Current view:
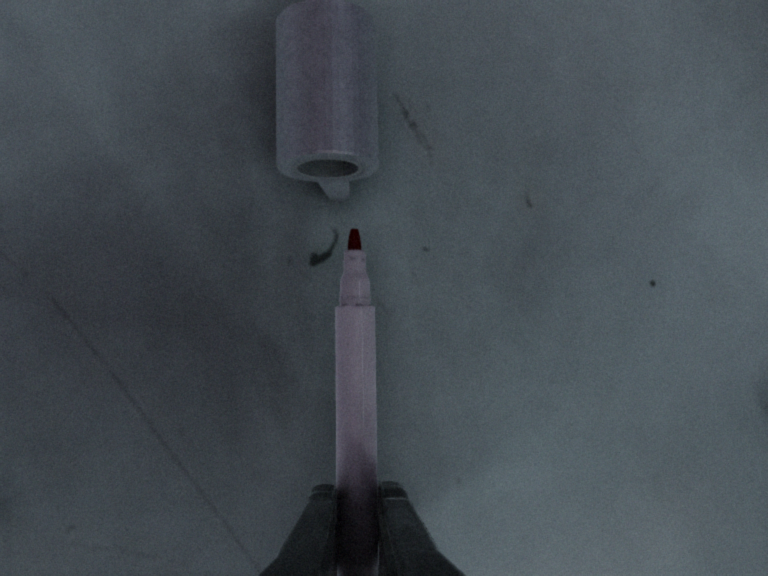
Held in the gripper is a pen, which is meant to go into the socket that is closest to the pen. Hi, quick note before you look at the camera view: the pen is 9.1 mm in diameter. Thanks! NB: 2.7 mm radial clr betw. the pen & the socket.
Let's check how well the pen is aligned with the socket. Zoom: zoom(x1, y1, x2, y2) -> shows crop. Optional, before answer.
zoom(120, 110, 460, 450)
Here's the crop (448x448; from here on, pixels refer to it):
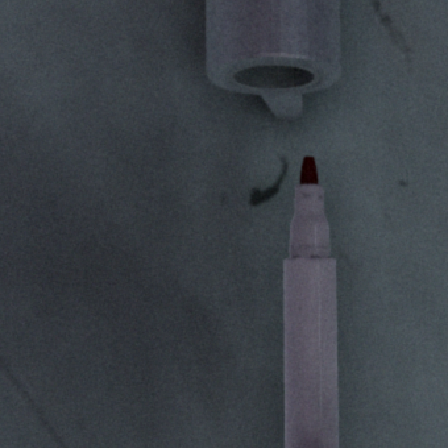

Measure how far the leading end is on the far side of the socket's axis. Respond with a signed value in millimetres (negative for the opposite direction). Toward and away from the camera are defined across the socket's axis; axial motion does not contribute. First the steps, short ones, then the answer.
Leading end at [308, 156], socket at [274, 77]
Gap along the axis ≈ 15.1 mm
Pushed straight in, it lands at [307, 73]
Its miss has a component of 4.1 px toward the camera
Scale that way ≈ 1.63 px/mm
Offset = 4.1 / 1.63 = 2.5 mm
Final answer: -2.5

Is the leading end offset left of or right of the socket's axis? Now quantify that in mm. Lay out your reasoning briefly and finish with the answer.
Leading end at [308, 156], socket at [274, 77]
Gap along the axis ≈ 15.1 mm
Pushed straight in, it lands at [307, 73]
Its miss has a component of 33.2 px right
Scale that way ≈ 5.57 px/mm
Offset = 33.2 / 5.57 = 6.0 mm
Final answer: Right, 6.0 mm

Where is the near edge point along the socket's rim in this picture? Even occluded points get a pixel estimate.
[273, 65]

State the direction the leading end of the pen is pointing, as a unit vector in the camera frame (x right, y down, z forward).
[-0.01, -1.00, 0.10]

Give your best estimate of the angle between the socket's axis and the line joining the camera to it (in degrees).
73 deg

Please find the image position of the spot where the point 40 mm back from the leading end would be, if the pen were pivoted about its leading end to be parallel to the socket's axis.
[313, 385]

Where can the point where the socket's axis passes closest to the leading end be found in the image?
[275, 159]
